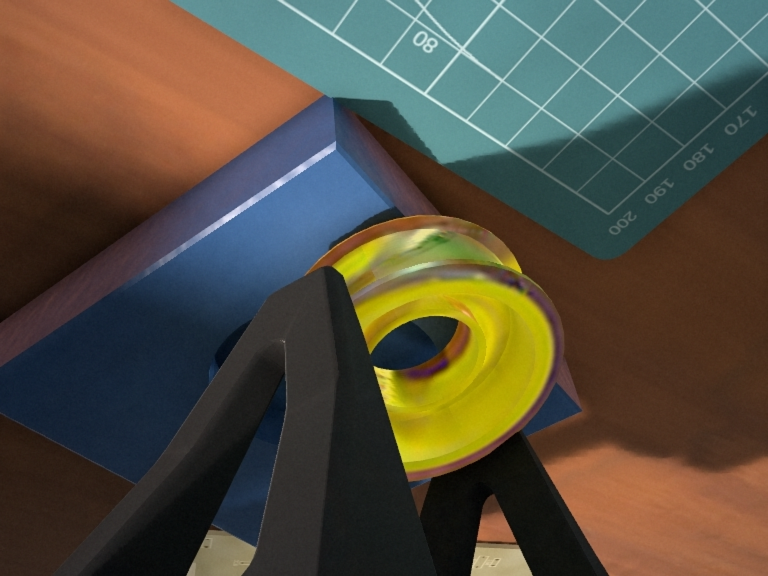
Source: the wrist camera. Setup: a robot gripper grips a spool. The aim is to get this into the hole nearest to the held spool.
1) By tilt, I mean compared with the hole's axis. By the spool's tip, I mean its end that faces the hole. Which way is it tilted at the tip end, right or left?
left
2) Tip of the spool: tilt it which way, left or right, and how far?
11° to the right
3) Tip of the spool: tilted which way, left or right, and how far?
11° to the left
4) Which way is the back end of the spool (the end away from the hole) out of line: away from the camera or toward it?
Toward it
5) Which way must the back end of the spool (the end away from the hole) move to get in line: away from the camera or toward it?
Away from the camera
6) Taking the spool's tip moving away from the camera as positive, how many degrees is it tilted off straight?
7°
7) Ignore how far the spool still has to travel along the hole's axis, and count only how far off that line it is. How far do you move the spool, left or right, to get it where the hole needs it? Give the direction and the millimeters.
17.0 mm left
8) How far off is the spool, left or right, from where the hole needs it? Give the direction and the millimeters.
17.0 mm right
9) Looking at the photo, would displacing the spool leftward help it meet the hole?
Yes
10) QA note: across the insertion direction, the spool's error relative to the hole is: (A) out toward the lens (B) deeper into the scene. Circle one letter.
A
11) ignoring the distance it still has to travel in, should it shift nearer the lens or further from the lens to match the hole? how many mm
further from the lens, 24.0 mm
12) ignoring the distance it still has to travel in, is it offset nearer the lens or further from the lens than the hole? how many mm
nearer the lens, 24.0 mm
